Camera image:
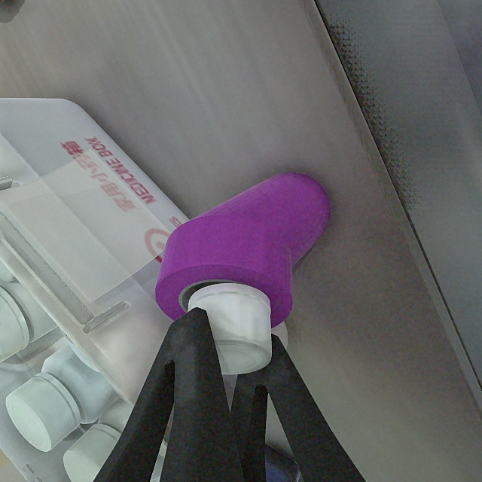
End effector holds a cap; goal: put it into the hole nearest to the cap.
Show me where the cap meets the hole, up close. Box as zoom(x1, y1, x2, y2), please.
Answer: zoom(150, 240, 340, 430)
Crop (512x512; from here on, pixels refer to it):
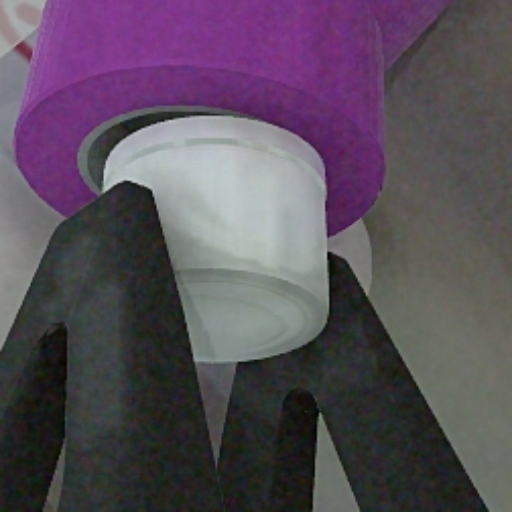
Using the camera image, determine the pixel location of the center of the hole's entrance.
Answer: [198, 173]
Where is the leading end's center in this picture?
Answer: [215, 176]
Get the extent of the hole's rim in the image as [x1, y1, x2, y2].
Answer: [86, 111, 310, 227]
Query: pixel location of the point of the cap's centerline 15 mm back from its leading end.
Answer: [212, 295]
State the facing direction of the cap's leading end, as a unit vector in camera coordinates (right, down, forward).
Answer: [0.00, -0.77, 0.64]
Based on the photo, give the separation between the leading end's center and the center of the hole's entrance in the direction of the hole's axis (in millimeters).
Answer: 1 mm
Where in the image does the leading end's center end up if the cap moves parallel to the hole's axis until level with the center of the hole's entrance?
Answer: [216, 166]
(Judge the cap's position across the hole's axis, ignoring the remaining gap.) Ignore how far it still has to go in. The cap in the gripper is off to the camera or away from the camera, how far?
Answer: To the camera, 2 mm.
